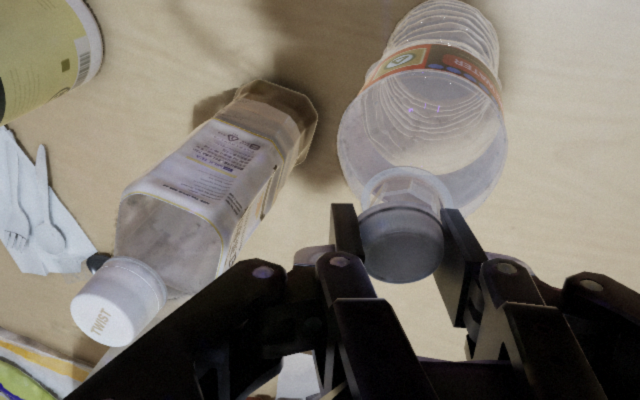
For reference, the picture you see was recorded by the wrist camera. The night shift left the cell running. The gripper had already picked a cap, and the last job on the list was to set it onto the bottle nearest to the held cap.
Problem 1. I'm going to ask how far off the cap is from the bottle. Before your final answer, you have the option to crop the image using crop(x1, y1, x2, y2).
crop(320, 140, 480, 300)
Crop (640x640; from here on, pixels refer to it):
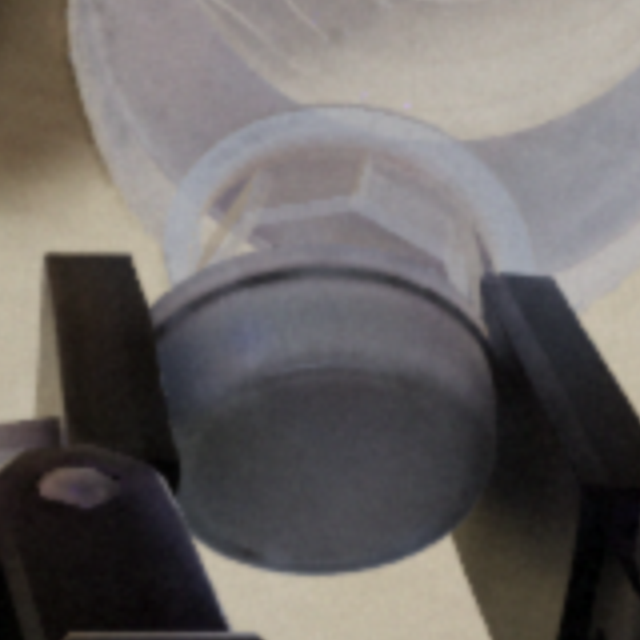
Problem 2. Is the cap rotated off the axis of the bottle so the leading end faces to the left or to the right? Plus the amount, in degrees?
15.5° left
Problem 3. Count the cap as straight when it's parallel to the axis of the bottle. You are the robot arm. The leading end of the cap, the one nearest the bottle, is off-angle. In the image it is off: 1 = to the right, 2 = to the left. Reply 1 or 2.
2
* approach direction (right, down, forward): [0.27, -0.52, 0.81]
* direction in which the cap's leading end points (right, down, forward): [0.01, -0.63, 0.78]
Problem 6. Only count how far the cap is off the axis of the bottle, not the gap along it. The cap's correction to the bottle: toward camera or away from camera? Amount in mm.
Toward camera, 3 mm.
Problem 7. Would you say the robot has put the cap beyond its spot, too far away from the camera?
Yes
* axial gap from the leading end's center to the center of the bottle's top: 4 mm
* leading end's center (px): [303, 372]
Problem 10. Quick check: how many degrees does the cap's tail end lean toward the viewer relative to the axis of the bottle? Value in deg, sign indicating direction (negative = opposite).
-5.1
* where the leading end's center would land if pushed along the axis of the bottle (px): [309, 345]
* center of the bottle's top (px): [334, 322]
